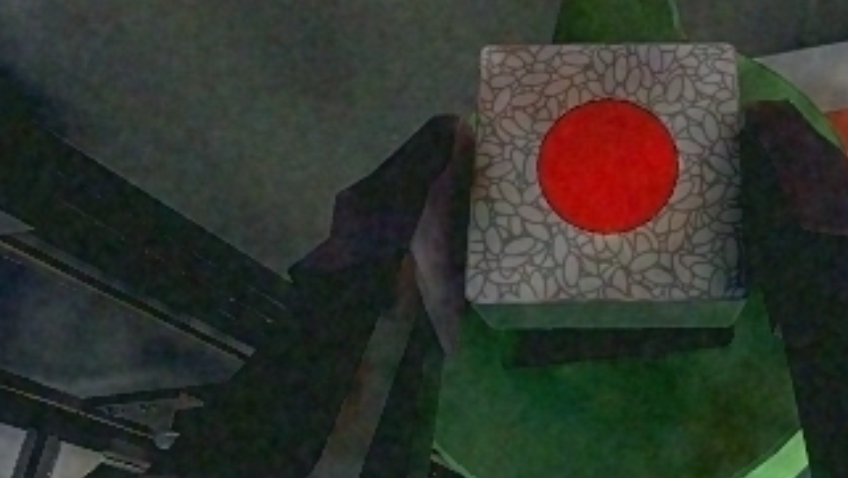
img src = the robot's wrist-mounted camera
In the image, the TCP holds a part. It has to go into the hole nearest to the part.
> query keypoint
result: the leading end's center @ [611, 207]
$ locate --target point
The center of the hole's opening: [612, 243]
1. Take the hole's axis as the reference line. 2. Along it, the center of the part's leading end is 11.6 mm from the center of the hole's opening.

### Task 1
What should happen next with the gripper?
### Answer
Tilt the part's tail end 15° left and 10° up in the image, pivoting on its leading end. Roll it 2° counterclockwise, as seen from its tail end. Shift the part 3 mm left and 1 mm down in the image. Then push it straight in.
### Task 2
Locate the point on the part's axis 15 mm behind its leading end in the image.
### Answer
[608, 177]
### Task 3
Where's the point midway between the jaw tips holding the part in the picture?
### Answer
[607, 137]
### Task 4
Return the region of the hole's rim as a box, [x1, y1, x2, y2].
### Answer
[499, 128, 734, 370]
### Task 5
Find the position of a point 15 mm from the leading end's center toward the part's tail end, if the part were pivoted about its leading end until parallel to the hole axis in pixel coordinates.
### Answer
[580, 161]
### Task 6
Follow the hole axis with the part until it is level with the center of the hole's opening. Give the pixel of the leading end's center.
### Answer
[632, 237]
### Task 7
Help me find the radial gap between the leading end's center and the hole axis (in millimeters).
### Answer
3
